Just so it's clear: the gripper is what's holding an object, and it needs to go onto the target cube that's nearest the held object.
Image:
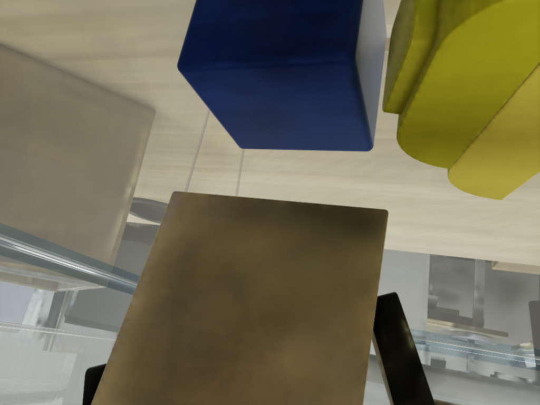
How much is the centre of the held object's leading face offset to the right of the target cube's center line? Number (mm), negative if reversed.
7.5
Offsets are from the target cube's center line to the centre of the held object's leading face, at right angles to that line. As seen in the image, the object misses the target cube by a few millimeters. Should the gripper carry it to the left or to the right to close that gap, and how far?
To the left, 7.5 mm
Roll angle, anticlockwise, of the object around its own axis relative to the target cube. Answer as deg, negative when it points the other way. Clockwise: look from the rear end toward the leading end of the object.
-9
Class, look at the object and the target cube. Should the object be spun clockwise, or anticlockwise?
anticlockwise
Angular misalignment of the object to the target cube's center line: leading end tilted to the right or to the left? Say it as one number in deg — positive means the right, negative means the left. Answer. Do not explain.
2
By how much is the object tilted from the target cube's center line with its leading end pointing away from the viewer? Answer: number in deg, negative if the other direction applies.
6
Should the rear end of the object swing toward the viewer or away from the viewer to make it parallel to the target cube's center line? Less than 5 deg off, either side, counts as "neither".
Away
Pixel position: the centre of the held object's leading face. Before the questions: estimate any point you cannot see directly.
(285, 242)
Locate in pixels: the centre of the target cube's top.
(283, 115)
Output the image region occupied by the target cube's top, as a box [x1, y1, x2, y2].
[173, 59, 373, 153]
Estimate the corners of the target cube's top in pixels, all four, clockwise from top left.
(173, 68), (352, 59), (373, 153), (239, 150)
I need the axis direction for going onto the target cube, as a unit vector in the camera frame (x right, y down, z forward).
[0.18, -0.93, 0.31]
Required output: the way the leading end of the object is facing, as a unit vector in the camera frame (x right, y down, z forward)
[0.20, -0.89, 0.42]
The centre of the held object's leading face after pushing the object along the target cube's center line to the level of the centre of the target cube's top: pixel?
(306, 119)
